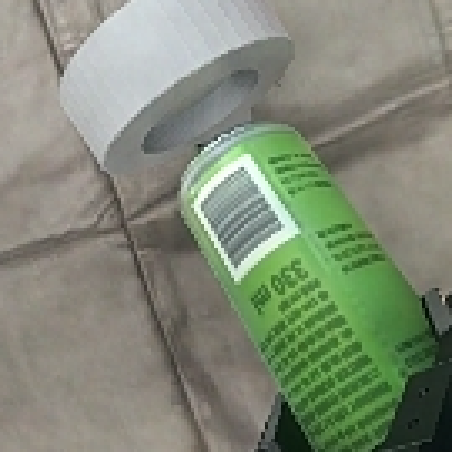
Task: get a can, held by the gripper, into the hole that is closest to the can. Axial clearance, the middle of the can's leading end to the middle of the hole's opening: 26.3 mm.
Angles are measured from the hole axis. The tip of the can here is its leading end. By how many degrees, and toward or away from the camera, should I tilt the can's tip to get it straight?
23 degrees, toward the camera.
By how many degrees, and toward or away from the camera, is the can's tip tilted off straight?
23 degrees, away from the camera.
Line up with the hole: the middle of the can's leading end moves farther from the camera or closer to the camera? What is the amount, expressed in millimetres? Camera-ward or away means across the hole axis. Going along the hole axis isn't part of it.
Unclear from this view: probably between 4 mm farther and 25 mm farther. A closer look or another angle would help.
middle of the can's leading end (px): (233, 163)
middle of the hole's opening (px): (201, 113)
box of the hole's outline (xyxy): [141, 69, 258, 153]
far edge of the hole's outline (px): (210, 127)
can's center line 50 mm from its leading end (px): (296, 260)
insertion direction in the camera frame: [-0.54, -0.84, -0.02]
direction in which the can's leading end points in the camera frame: [-0.48, -0.79, 0.38]
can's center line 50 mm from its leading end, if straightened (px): (300, 266)
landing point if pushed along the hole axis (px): (198, 109)
